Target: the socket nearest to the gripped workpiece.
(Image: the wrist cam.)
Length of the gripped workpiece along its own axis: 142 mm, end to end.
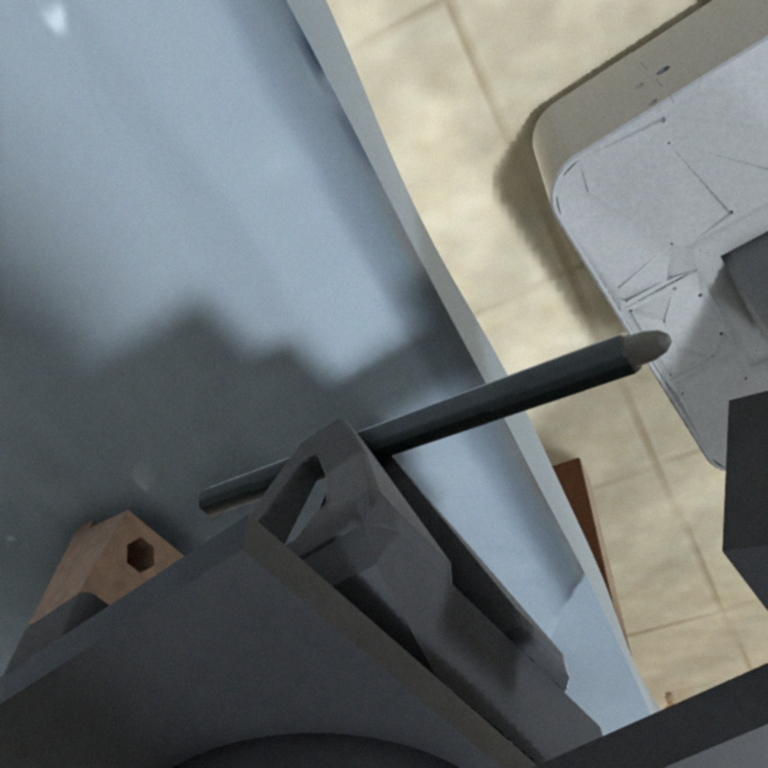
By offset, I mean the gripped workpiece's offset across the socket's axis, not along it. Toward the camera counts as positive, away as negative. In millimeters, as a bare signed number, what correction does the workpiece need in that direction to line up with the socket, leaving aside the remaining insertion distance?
3
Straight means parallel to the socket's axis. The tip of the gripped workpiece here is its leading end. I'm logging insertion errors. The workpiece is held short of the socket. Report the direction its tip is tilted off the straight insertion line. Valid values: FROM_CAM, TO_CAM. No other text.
FROM_CAM
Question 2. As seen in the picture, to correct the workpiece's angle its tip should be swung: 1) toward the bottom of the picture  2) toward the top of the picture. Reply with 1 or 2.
1
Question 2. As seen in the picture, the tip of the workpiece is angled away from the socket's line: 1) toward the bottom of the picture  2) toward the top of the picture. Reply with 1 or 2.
2
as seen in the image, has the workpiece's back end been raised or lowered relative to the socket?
it's been lowered.
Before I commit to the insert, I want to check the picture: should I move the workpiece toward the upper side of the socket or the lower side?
Move it toward the lower side in the picture.
